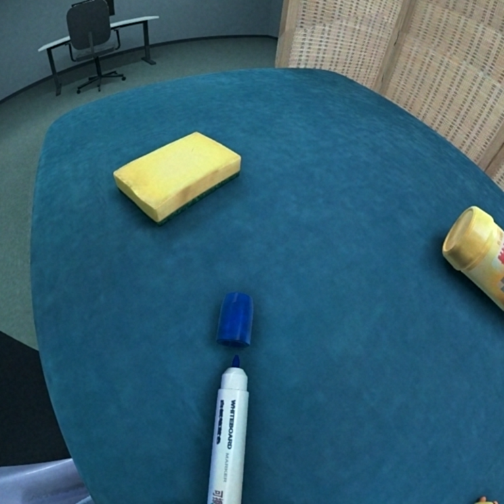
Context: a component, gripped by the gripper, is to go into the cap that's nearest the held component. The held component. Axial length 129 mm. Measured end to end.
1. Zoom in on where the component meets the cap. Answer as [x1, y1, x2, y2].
[180, 310, 280, 410]
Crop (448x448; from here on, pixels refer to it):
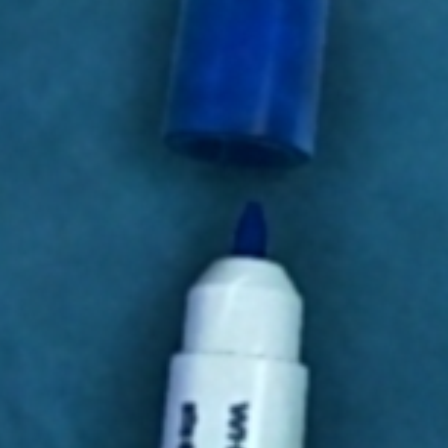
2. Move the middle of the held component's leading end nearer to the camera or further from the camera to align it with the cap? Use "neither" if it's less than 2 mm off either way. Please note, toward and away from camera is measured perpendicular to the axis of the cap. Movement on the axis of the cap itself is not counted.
further
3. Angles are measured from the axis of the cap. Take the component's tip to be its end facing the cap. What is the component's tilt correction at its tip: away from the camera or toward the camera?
The tip needs 6° toward the camera.
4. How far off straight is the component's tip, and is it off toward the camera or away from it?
6°, away from the camera
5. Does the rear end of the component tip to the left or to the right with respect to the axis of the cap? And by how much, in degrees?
right, 2°
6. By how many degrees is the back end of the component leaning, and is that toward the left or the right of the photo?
2°, toward the right.
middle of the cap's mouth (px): (235, 153)
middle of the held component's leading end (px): (253, 203)
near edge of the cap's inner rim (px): (236, 140)
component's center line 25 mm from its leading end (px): (236, 404)
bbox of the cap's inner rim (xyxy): [182, 138, 290, 166]
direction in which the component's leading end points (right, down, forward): [0.06, -0.76, 0.65]
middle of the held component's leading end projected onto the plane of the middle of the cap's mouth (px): (260, 148)
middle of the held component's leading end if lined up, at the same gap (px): (228, 207)
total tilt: 6°
